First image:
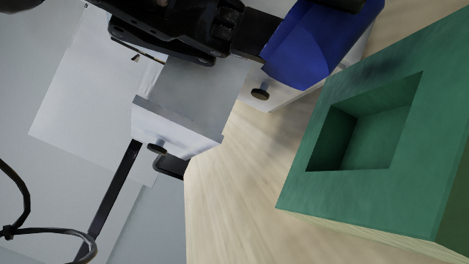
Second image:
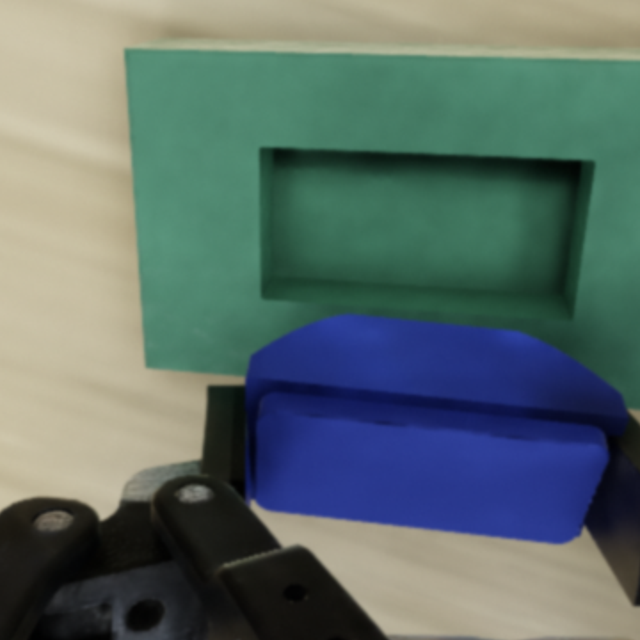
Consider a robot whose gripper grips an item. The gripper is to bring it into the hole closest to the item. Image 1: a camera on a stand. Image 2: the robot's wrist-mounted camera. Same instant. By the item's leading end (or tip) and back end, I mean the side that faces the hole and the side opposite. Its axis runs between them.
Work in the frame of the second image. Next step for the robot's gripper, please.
Swing the item's back end 4 degrees to the left and 16 degrees nearer to the camera, pivoting on its leading end. Twist it 5 degrees anticlockwise, as seen from its back end. Shift the item 2.9 mm to the left and 26.1 mm nearer to the camera. Then guide it straight in.
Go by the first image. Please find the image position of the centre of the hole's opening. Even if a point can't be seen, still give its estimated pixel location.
(353, 129)
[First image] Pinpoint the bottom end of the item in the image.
(340, 52)
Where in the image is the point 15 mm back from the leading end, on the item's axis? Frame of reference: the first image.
(310, 27)
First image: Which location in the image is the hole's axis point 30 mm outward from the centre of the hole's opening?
(283, 94)
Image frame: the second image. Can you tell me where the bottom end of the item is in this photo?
(419, 385)
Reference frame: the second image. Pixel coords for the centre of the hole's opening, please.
(417, 234)
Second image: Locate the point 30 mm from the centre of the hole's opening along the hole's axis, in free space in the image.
(411, 287)
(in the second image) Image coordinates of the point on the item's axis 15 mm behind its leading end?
(421, 442)
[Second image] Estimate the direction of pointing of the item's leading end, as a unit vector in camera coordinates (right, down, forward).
[0.10, -0.62, 0.78]
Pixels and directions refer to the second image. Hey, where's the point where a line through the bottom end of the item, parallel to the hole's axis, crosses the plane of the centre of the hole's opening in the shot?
(421, 352)
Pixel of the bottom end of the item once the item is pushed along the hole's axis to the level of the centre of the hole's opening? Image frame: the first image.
(373, 69)
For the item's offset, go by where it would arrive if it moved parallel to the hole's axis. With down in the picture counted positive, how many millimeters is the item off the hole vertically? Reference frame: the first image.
-23.2 mm
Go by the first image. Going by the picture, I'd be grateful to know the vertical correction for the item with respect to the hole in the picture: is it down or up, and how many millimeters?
Down, 23.2 mm
